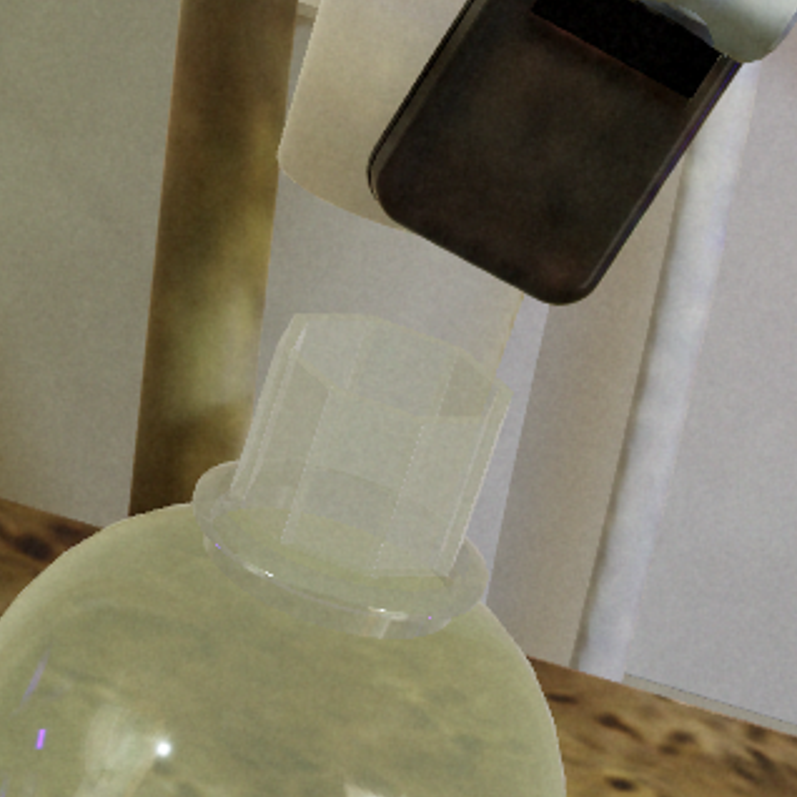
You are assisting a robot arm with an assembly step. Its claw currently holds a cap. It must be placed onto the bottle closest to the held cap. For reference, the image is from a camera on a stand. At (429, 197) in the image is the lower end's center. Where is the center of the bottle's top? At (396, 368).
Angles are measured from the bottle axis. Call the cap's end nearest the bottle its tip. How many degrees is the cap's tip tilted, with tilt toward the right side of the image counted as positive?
3.0°
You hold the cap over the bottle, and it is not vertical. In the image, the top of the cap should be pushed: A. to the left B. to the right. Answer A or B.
B
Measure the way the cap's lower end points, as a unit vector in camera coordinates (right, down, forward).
[-0.23, 0.94, 0.26]
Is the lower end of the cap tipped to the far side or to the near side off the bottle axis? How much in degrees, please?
Near side, 4.8°
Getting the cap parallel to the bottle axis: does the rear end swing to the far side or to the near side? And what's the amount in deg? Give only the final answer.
Near side, 4.8°
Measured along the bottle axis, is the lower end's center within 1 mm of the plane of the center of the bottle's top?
No
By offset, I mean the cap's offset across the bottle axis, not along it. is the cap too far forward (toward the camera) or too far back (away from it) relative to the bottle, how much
too far forward, 5.2 mm
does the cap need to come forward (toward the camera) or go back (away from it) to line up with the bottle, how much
back, 5.2 mm
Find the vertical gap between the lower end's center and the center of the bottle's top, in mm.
18.4 mm
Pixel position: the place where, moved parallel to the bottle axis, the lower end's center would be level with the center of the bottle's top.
(368, 381)
